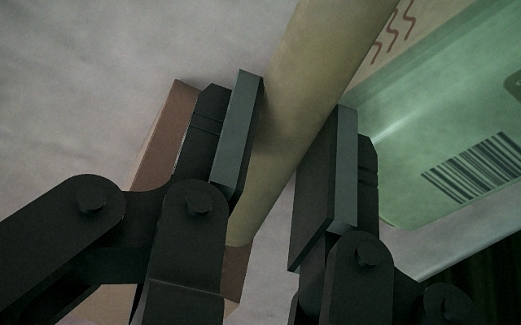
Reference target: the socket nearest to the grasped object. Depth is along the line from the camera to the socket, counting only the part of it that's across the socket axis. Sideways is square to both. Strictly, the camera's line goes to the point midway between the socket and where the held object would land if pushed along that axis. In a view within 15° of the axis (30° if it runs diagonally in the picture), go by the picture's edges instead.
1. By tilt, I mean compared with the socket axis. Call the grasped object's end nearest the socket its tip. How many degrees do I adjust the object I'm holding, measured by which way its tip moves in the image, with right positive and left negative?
-7°
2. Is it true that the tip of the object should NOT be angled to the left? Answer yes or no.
no
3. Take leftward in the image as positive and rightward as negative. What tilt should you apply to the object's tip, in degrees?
7°
